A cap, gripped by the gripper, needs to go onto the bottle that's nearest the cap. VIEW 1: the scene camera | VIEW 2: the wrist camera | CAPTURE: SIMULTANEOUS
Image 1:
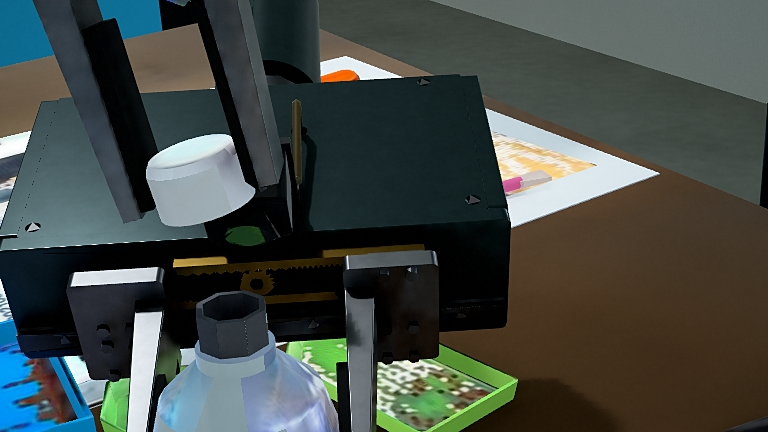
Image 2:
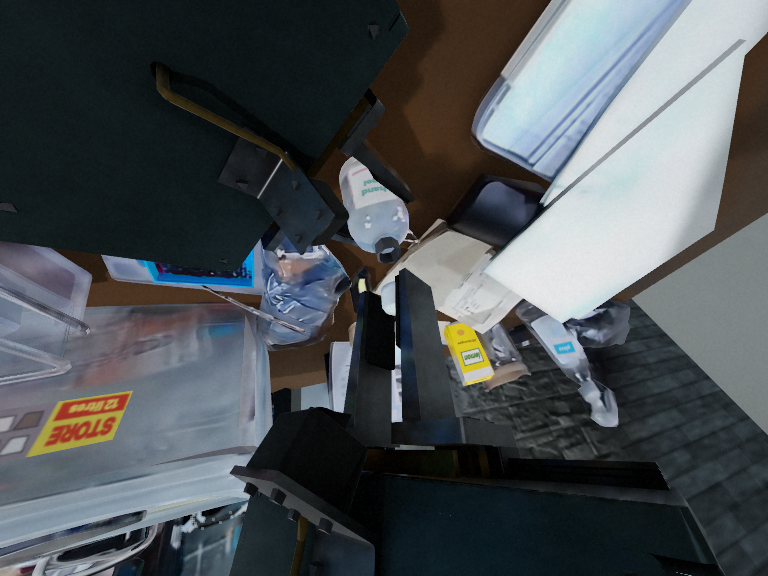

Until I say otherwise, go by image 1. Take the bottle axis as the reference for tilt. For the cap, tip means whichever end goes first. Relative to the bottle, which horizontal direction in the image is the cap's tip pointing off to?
Right

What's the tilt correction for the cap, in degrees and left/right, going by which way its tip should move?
11° left

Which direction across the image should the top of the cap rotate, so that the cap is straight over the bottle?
Right

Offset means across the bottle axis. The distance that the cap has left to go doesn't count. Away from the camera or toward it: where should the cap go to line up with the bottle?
Away from it

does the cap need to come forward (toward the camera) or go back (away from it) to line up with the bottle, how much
back, 1.2 mm

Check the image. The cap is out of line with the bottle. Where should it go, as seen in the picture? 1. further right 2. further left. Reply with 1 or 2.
1

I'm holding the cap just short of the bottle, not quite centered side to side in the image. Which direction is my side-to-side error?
Leftward.

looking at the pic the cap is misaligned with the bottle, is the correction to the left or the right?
to the right

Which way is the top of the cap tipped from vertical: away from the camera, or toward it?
away
